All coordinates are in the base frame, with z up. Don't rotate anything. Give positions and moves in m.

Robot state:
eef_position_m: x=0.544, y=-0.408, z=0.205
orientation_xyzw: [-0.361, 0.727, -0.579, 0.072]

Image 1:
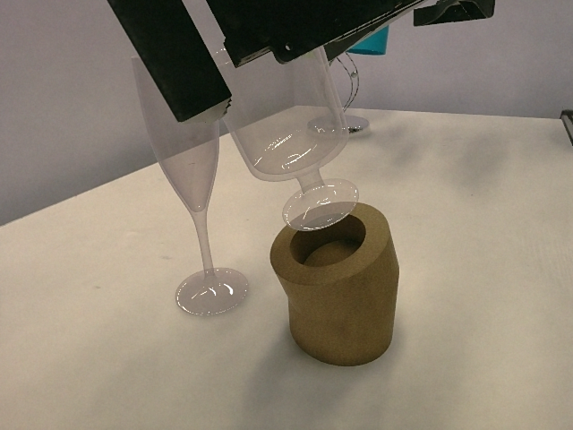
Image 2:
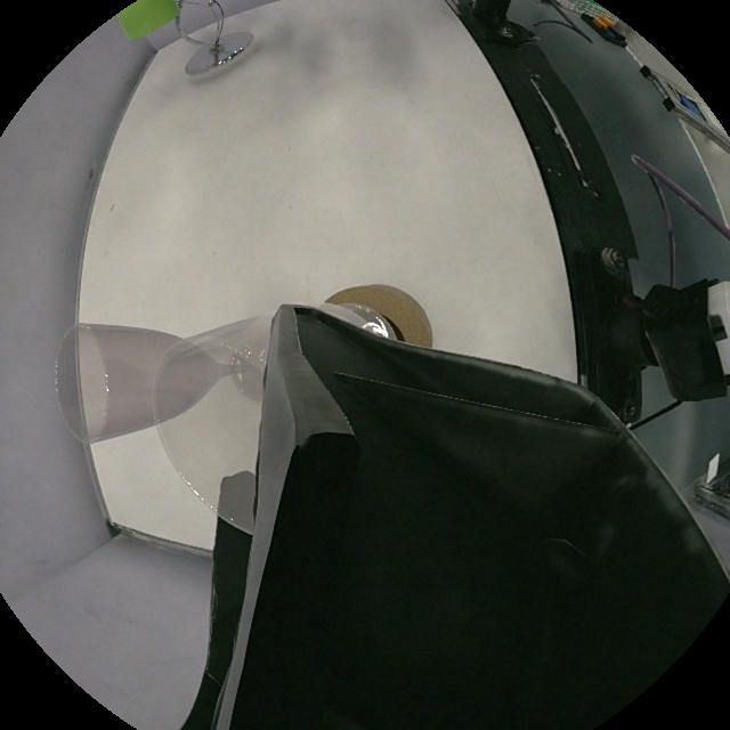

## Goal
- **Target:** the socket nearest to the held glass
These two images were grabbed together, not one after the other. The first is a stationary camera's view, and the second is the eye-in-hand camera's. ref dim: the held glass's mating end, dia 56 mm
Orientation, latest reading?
[-0.361, 0.727, -0.579, 0.072]
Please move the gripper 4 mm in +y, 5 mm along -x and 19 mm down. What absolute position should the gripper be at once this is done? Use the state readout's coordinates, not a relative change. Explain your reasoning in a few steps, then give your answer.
Now at x=0.544, y=-0.408, z=0.205
Move by x=-0.005, y=0.004, z=-0.019
x: 0.544 - 0.005 = 0.539
y: -0.408 + 0.004 = -0.404
z: 0.205 - 0.019 = 0.186
Final answer: x=0.539, y=-0.404, z=0.186
